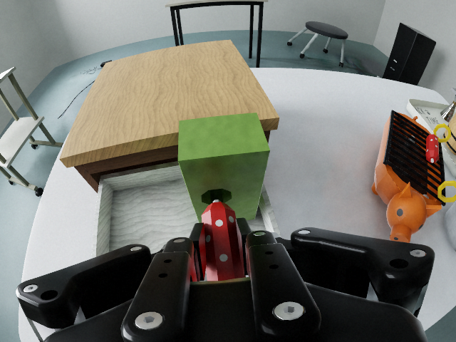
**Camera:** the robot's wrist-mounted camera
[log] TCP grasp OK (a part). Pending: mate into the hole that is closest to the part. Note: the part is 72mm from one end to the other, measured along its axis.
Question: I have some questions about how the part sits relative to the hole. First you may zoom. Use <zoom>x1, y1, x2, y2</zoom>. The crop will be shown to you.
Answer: <zoom>120, 120, 290, 290</zoom>
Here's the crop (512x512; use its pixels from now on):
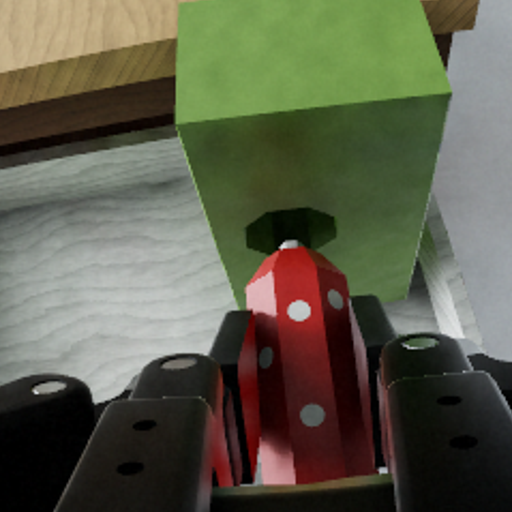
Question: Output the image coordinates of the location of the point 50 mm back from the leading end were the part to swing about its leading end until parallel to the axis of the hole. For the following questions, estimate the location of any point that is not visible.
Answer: [319, 459]
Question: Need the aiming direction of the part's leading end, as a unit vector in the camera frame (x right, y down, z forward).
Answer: [-0.13, -0.77, 0.62]
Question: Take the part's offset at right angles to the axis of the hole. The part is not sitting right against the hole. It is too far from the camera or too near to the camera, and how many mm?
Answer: Too near to the camera, by 3.3 mm.
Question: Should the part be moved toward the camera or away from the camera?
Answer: away from the camera
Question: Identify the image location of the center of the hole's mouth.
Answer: [290, 233]
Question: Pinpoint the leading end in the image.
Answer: [291, 245]
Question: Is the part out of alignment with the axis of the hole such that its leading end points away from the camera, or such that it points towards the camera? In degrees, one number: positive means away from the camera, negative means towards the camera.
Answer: 3
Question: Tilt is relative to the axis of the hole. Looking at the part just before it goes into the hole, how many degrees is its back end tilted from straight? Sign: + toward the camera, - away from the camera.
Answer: +3°
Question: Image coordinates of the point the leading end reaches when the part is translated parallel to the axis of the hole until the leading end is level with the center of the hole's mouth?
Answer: [289, 226]
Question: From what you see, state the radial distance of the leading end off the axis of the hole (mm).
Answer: 3.3 mm
